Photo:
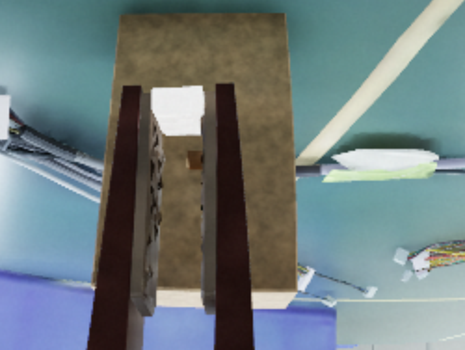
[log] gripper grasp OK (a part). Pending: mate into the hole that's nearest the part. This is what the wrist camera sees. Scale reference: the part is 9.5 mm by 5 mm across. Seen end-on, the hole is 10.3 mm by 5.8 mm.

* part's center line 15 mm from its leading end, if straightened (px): (180,90)
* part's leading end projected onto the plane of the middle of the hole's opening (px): (189,188)
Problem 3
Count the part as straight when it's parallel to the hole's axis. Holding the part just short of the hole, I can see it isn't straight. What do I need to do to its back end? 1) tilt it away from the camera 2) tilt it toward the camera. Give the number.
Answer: 1
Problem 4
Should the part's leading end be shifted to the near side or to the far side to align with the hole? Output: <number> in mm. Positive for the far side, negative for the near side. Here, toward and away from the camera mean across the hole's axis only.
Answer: 8.1
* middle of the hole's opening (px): (205,160)
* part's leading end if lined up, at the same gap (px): (202,89)
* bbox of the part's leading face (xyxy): [161, 112, 206, 136]
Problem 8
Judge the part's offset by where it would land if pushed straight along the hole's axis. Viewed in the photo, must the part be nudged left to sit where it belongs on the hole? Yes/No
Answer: No
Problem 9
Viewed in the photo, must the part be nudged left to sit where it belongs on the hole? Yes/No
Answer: No
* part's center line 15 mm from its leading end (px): (179,106)
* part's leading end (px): (183,124)
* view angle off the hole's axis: 23°
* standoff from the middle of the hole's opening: 40.7 mm
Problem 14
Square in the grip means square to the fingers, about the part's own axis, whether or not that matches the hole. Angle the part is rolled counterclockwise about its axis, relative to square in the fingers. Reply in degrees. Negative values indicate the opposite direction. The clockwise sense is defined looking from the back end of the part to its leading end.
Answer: 1
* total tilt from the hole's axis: 13°
